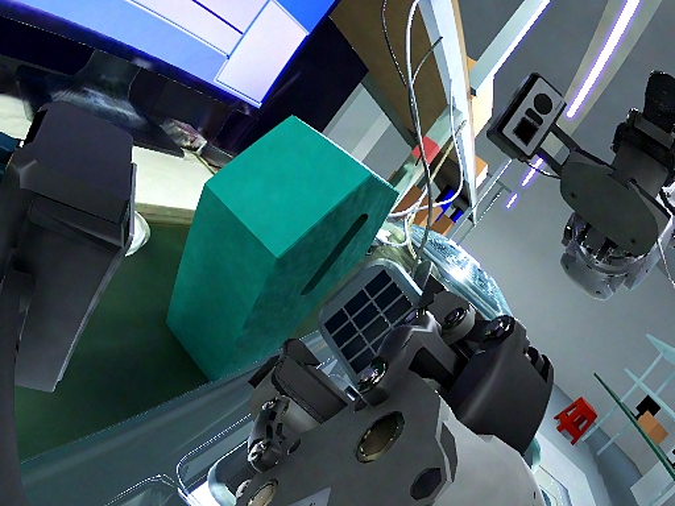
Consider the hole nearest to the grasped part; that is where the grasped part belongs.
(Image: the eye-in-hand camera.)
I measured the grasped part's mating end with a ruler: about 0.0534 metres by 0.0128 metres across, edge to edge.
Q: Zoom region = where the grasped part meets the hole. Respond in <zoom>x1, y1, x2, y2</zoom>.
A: <zoom>270, 190, 450, 370</zoom>
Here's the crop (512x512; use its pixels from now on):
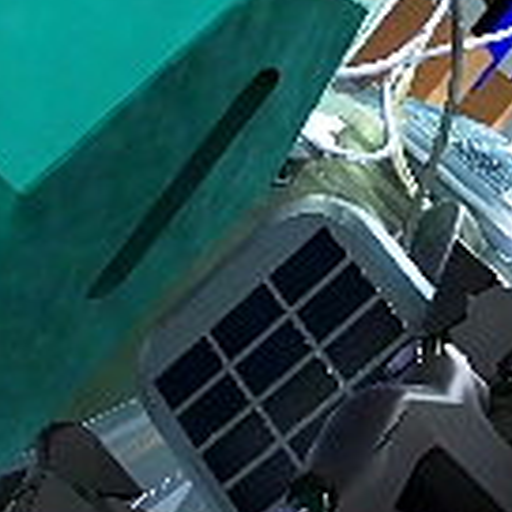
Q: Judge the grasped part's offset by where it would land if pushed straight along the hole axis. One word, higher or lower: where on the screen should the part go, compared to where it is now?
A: higher
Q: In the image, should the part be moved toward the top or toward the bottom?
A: Top
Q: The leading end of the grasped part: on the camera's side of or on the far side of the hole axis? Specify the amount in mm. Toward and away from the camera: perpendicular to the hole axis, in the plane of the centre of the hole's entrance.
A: Unclear from this view: somewhere between 1.0 mm to the camera's side and 9.0 mm to the far side. A closer look or another angle would help.
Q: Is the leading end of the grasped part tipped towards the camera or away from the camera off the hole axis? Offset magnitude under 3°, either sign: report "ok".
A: away
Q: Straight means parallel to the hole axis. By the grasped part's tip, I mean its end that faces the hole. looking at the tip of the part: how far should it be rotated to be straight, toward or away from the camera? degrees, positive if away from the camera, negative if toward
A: -12°
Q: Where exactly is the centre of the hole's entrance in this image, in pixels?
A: [181, 188]
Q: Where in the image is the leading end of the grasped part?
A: [223, 269]
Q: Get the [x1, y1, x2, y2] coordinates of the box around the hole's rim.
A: [79, 65, 286, 302]
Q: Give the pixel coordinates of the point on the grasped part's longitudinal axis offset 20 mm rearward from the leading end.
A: [285, 355]
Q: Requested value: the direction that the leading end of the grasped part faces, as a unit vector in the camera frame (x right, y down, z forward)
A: [-0.52, -0.71, 0.48]
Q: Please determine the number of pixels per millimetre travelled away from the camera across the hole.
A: 1.6
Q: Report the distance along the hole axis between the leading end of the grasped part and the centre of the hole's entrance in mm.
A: 14.7 mm
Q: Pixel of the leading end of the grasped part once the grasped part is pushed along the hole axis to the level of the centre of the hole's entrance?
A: [165, 216]
